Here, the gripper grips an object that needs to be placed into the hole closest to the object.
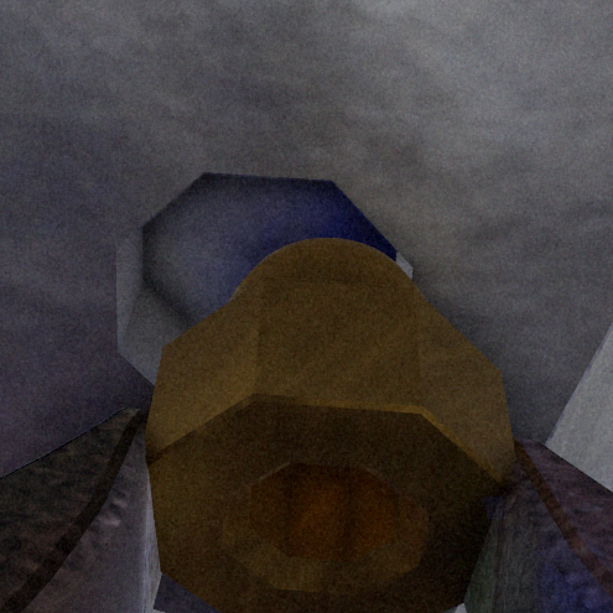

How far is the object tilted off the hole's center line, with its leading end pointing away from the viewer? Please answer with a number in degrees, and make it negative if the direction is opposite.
-11.3

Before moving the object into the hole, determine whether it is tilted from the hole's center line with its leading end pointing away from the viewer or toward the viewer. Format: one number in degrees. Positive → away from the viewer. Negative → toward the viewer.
-11.3

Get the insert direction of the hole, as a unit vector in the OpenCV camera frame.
[0.07, -0.44, 0.90]

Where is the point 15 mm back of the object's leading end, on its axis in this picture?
(324, 447)

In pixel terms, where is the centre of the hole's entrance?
(260, 311)

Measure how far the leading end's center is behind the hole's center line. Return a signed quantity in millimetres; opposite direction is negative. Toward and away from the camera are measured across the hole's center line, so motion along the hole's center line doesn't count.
-2.3

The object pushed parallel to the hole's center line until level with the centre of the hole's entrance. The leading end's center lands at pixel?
(328, 290)

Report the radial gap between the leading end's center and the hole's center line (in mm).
5.9
